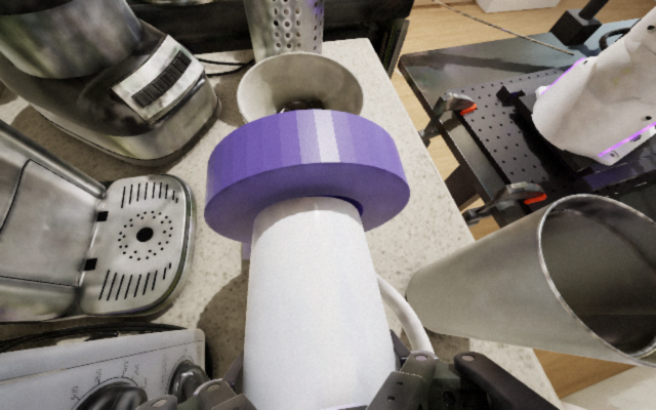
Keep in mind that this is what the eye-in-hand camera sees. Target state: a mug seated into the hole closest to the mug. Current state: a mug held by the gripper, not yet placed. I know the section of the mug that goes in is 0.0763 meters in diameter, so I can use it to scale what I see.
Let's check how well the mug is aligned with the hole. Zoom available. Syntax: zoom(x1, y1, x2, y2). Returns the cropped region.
zoom(110, 60, 460, 410)
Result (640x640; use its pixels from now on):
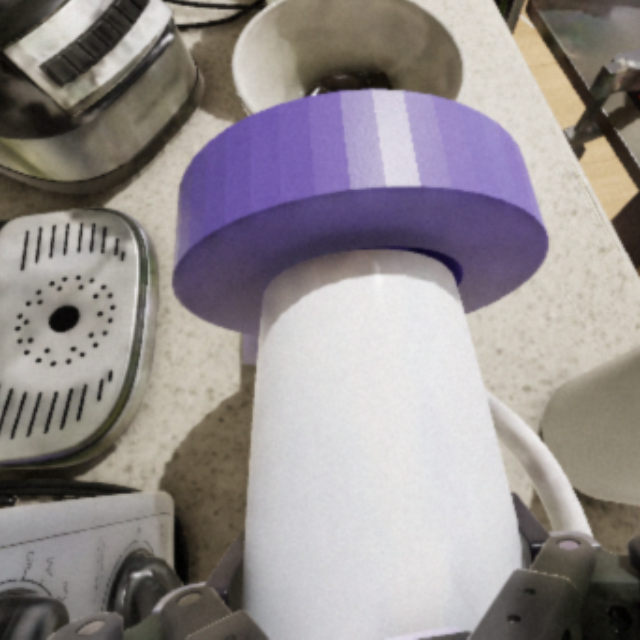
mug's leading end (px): (360, 287)
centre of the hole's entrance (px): (369, 290)
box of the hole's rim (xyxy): [271, 246, 463, 320]
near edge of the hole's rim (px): (365, 247)
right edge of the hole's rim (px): (462, 279)
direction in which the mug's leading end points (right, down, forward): [-0.12, -0.91, 0.41]
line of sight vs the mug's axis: 68 degrees
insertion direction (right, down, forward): [-0.14, -0.90, 0.41]
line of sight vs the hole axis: 69 degrees
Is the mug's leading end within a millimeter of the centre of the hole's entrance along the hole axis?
no
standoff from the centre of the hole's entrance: 0.5 cm
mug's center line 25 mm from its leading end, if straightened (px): (367, 351)
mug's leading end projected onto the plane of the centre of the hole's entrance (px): (359, 276)
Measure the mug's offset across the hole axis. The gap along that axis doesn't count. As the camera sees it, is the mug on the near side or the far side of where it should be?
the near side
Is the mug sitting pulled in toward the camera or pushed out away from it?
Pulled in toward the camera, 16 mm.
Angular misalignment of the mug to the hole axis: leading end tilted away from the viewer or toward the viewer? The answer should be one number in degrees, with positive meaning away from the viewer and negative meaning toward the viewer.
0
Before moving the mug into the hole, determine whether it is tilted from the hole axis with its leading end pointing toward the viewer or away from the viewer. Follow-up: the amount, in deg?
0 degrees
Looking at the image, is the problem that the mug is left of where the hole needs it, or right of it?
It's left of it.
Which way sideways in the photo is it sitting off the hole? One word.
left
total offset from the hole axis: 1.6 cm
